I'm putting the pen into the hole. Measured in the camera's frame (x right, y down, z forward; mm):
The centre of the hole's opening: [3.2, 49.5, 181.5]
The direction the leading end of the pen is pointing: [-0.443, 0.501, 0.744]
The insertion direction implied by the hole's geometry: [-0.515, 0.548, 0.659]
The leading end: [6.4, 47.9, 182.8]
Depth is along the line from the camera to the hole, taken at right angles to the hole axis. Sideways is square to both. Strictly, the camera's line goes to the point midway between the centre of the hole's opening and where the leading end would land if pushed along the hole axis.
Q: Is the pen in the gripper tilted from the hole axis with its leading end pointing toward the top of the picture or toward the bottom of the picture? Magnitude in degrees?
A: Up, 1°
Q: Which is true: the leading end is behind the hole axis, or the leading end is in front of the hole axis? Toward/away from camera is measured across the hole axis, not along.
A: Behind
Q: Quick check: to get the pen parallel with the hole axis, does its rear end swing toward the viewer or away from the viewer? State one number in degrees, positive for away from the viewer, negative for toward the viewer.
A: 7
